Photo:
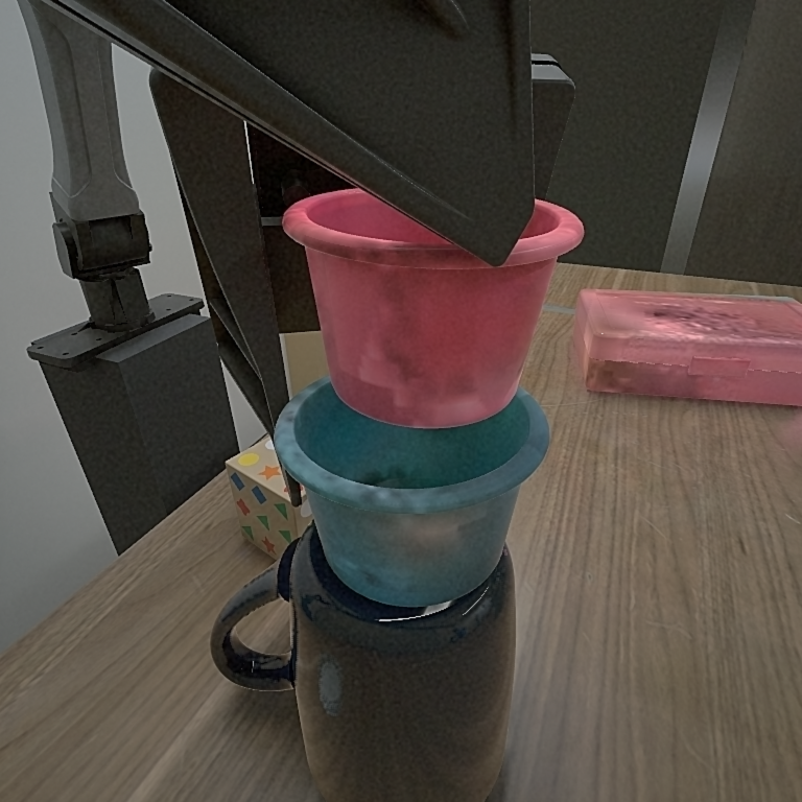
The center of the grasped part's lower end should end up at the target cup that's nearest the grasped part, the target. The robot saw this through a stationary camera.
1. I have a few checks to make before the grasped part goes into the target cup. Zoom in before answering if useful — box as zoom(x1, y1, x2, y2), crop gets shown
zoom(180, 140, 670, 630)
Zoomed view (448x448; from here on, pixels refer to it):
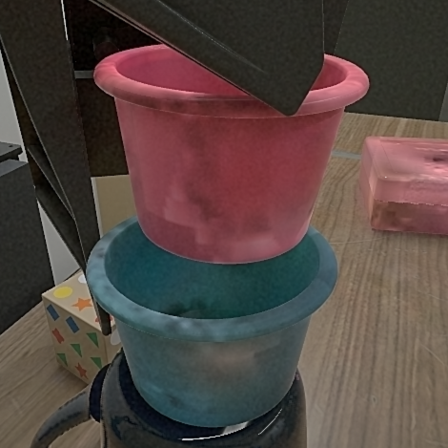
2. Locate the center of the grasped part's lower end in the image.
(222, 217)
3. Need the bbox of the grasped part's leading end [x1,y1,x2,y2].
[138, 182, 307, 266]
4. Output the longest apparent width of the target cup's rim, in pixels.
213 px
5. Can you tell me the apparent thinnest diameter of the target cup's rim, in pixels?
115 px
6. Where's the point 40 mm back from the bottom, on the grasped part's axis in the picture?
(229, 88)
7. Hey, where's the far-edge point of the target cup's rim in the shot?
(211, 204)
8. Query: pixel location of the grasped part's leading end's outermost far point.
(221, 182)
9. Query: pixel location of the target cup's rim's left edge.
(106, 250)
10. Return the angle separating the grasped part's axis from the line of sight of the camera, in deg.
61°
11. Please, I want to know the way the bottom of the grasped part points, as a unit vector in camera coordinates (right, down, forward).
[-0.02, 0.85, 0.53]
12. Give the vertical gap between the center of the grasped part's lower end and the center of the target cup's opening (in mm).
7.2 mm
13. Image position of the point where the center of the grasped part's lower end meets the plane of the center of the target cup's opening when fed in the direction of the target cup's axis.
(222, 237)
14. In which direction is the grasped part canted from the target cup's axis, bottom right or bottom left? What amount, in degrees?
Left, 2°
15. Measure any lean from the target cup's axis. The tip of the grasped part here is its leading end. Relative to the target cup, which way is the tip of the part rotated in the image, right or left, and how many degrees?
Left, 2 degrees
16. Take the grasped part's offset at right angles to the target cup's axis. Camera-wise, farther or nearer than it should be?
Farther
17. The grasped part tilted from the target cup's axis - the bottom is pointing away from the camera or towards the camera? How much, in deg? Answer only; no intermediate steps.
Away, 2°
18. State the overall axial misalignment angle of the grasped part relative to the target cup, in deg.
3°
